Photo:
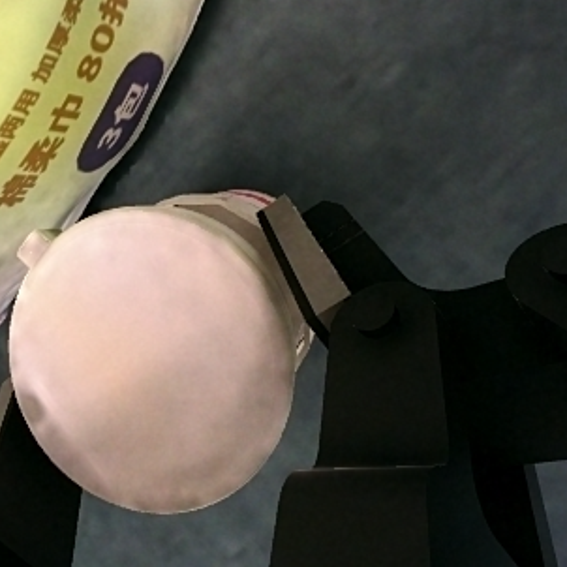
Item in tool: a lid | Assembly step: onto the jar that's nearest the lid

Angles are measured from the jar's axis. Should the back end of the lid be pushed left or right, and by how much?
Left, 6°
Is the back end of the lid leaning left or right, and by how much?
Right, 6°
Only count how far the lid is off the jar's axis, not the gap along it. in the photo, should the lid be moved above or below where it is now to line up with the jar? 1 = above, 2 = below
1
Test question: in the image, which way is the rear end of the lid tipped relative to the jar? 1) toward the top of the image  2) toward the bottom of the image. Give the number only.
1
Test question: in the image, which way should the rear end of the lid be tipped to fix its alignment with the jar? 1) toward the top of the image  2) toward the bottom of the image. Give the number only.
2
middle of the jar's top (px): (196, 306)
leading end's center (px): (159, 338)
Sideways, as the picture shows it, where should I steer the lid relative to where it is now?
Further right
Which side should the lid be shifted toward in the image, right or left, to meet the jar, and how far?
Right, 1.6 mm
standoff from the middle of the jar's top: 18.4 mm
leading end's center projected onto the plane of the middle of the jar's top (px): (189, 310)
